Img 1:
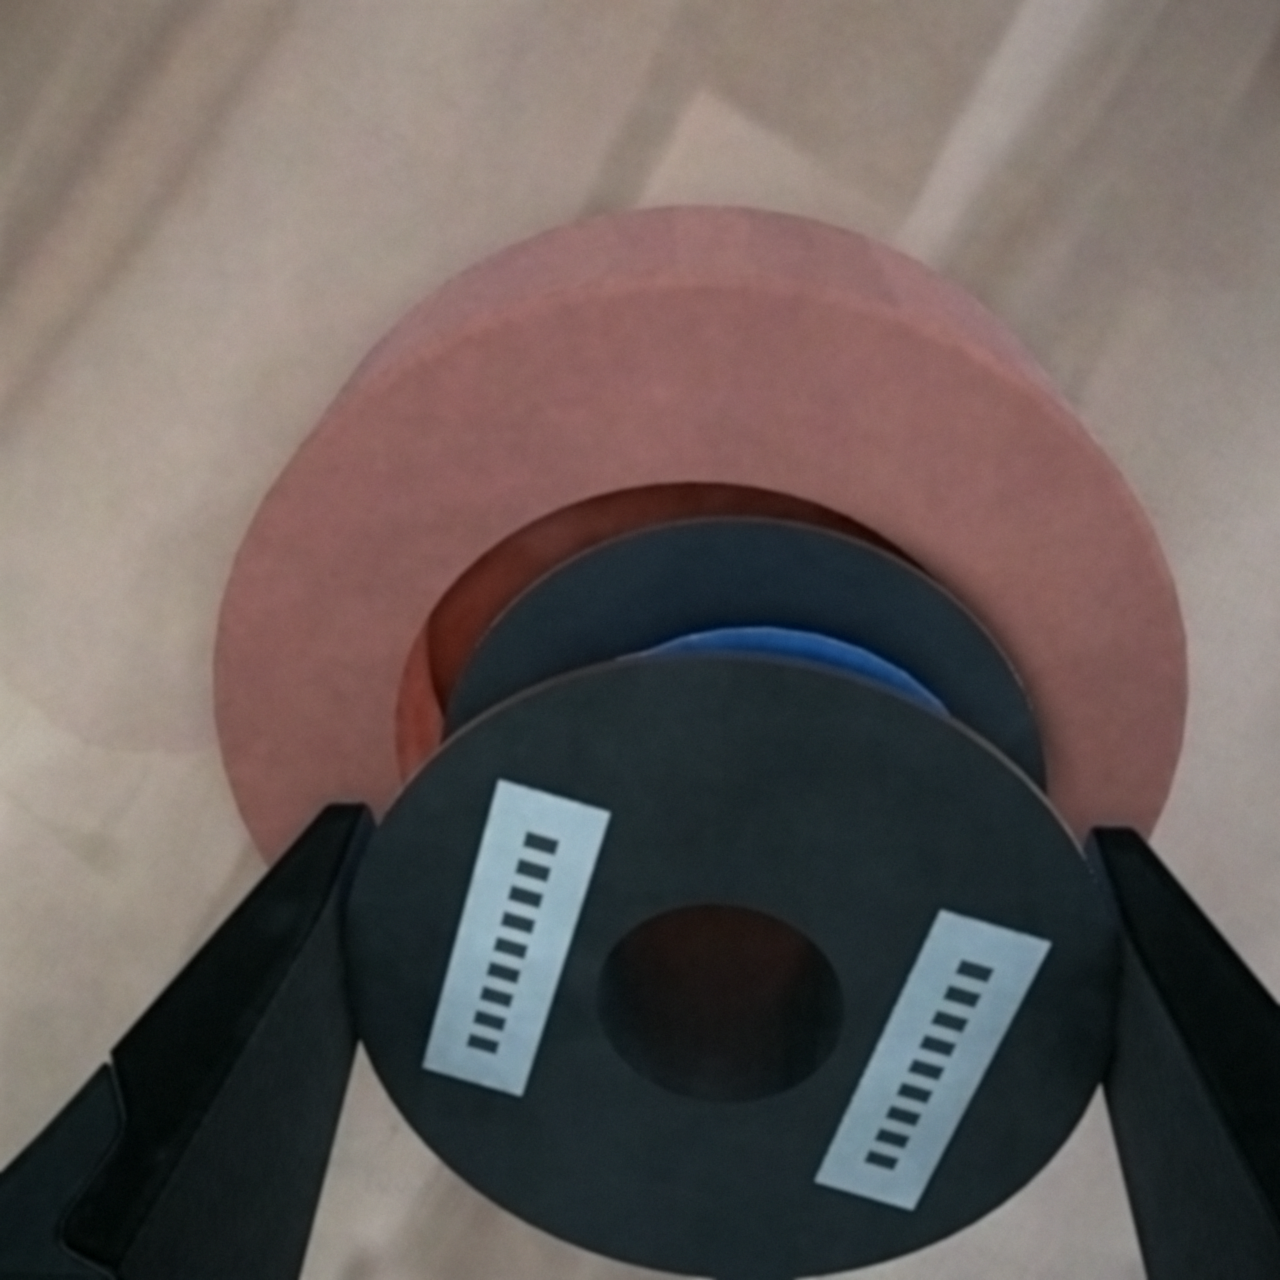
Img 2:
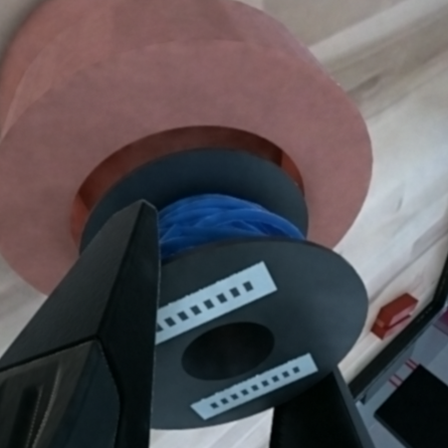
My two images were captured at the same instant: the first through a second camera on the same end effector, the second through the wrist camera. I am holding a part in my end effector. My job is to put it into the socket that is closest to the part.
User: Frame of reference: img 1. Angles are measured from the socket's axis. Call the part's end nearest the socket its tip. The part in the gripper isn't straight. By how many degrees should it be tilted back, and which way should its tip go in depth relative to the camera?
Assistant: 6°, tip toward the camera
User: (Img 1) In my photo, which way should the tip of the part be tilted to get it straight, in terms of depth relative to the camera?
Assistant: Toward the camera
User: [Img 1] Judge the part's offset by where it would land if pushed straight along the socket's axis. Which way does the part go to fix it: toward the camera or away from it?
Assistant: Toward the camera, 2.5 mm.
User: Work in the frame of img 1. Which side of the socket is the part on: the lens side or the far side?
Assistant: the far side
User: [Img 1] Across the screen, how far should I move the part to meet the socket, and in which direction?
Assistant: 4.9 mm to the left
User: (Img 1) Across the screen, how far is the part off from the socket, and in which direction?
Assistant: 4.9 mm to the right
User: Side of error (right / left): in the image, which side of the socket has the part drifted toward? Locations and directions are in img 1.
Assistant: Right
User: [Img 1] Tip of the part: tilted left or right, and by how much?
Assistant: Right by 4°
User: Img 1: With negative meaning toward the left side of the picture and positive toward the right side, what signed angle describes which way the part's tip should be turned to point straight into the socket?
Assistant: -4°
